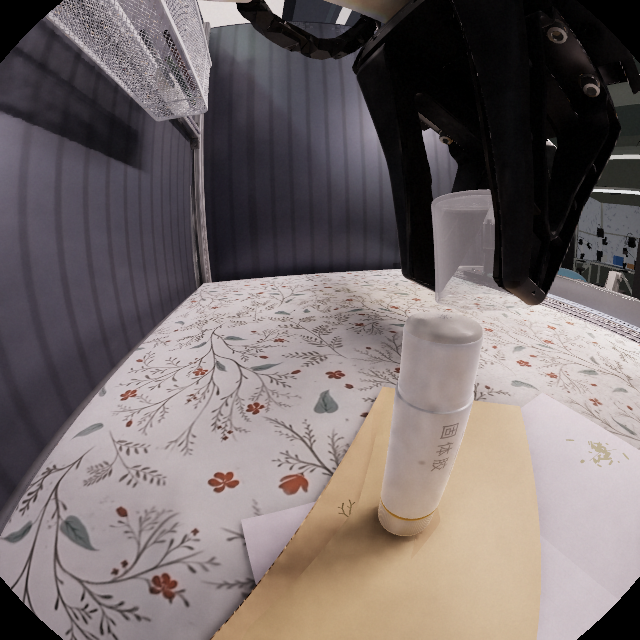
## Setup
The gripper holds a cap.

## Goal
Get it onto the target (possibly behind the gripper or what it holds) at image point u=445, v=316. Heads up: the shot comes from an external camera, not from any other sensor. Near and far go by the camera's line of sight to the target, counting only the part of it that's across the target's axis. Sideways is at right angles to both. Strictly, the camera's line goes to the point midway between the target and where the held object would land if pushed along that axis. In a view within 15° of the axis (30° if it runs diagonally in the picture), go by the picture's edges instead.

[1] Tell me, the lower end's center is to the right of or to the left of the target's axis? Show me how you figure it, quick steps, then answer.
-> Lower end at [484, 300], target at [445, 316]
Gap along the axis ≈ 6.8 mm
Pushed straight on, it lands at [481, 326]
Its miss has a component of 37.3 px to the right
Scale that way ≈ 3.59 px/mm
Offset = 37.3 / 3.59 = 10.4 mm
Final answer: Right
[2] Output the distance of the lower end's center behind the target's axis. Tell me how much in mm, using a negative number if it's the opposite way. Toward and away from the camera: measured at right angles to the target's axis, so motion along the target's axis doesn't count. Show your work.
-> Lower end at [484, 300], target at [445, 316]
Gap along the axis ≈ 6.8 mm
Pushed straight on, it lands at [481, 326]
Its miss has a component of 5.2 px toward the viewer
Scale that way ≈ 1.08 px/mm
Offset = 5.2 / 1.08 = 4.8 mm
Final answer: -4.8
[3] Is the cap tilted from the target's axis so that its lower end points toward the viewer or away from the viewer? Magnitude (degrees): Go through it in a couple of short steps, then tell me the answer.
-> If it were straight, the cap would be seen about 78° from end-on
It's seen about 81° from end-on
Its rear end leans 81 - 78 = 3° away from the viewer, so its lower end points toward the viewer
Final answer: Toward, 3 deg
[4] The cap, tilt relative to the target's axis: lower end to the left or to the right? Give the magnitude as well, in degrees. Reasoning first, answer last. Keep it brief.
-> Lower end at [484, 300]
20 mm back along its center line: [481, 220]
If it were straight, that would be at [489, 220]
The difference has a component of 7.7 px to the left
At about 3.92 px/mm, that's 7.7 / 3.92 = 2.0 mm
Its rear end leans asin(2.0 / 20) = 6° that way, so its lower end points to the right
Final answer: Right, 6 deg
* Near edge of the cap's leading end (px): [487, 311]
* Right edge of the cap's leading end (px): [532, 302]
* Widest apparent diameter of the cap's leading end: 98 px
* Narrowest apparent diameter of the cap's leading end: 17 px
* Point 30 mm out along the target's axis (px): [449, 206]
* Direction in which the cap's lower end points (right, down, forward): [0.09, 0.97, 0.21]
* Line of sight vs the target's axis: 74 deg
